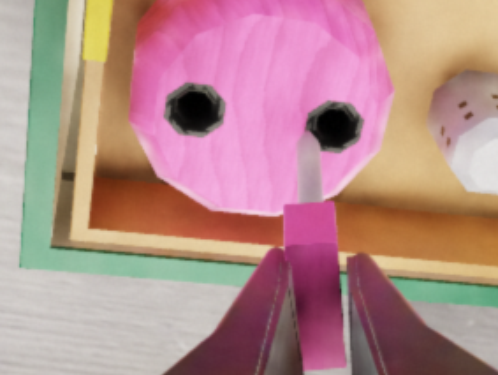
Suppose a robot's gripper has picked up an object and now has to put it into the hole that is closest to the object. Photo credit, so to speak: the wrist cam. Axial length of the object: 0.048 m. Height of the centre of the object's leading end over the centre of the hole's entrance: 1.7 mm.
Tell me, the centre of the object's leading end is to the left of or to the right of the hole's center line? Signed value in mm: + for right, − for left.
-4.8

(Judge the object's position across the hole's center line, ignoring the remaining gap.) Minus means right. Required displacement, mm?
-4.8 mm

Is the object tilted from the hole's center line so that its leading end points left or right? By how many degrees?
5 degrees right
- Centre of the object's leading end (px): [307, 134]
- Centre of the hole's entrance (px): [334, 127]
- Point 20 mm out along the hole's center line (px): [350, 187]
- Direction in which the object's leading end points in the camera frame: [-0.07, -0.56, 0.82]
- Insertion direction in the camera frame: [-0.15, -0.55, 0.82]
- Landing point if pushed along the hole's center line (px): [306, 129]
